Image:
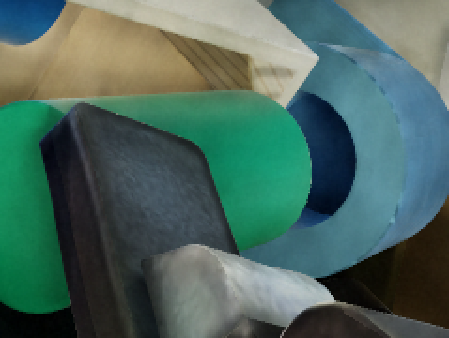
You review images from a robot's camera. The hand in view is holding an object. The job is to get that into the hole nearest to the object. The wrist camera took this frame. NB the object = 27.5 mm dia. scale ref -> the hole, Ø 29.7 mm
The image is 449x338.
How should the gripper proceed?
Tilt the object's rear end 6 deg nearer to the camera, pivoting on its leading end. Move the object 6 mm further from the camera. Then slide it straight in.
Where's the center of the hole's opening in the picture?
(288, 158)
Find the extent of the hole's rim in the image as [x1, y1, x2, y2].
[225, 88, 356, 229]
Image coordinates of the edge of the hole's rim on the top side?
(277, 89)
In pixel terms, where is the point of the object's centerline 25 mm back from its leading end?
(163, 181)
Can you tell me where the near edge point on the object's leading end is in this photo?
(311, 156)
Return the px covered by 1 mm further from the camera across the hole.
4.4
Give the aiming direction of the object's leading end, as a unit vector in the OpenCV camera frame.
[0.55, 0.03, 0.83]
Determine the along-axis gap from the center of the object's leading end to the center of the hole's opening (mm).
36
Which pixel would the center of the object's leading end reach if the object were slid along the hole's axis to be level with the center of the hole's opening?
(314, 155)
